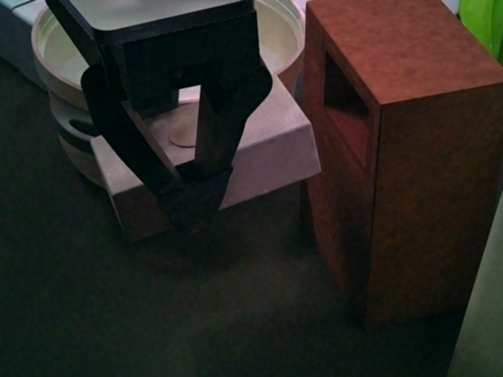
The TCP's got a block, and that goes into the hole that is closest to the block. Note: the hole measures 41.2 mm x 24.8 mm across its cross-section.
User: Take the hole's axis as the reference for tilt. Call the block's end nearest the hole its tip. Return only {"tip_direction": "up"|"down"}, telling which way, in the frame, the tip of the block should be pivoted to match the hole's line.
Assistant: {"tip_direction": "down"}
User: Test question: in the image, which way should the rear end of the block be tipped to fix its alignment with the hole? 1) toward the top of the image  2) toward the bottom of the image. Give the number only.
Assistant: 1
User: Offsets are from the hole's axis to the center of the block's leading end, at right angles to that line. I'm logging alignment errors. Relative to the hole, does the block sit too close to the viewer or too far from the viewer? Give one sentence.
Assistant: It sits too far from the viewer.
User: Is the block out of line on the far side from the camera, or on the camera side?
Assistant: On the far side from the camera, 3 mm.
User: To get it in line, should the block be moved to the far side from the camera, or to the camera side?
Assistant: To the camera side, 3 mm.
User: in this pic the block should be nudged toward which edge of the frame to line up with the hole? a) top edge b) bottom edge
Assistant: a
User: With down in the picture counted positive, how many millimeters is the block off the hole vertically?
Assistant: 2 mm
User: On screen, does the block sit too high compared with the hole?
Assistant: No
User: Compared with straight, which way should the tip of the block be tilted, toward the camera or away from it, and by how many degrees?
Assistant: Away from the camera, 6°
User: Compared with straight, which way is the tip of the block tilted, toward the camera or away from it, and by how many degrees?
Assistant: Toward the camera, 6°
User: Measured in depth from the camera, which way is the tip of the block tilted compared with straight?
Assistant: Toward the camera
